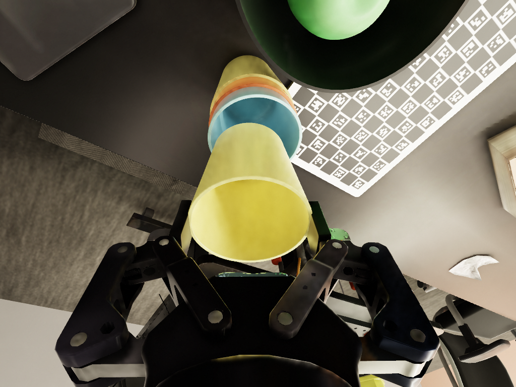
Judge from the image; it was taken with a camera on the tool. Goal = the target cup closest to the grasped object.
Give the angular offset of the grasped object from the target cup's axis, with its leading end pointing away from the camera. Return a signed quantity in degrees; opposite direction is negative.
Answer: 1.1
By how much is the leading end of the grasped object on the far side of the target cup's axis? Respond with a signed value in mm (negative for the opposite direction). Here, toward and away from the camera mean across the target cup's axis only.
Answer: 8.0
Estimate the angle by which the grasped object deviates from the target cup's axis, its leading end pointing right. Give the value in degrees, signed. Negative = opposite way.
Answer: 3.0
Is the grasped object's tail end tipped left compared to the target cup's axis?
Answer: yes
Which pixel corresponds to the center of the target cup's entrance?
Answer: (255, 139)
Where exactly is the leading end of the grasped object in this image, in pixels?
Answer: (249, 153)
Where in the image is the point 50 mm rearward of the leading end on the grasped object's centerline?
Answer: (249, 193)
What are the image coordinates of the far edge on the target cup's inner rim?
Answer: (259, 174)
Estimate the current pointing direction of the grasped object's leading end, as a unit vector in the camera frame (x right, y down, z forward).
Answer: [-0.03, -0.66, 0.75]
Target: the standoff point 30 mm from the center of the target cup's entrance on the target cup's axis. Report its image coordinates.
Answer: (258, 161)
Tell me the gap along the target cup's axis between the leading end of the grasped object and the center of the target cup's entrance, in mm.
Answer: 6.6 mm
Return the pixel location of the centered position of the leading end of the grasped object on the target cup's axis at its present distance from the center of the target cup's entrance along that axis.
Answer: (256, 144)
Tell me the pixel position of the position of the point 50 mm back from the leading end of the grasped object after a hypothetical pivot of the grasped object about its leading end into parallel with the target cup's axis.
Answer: (253, 194)
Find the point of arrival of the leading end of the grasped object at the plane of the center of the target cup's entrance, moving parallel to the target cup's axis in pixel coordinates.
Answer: (248, 148)
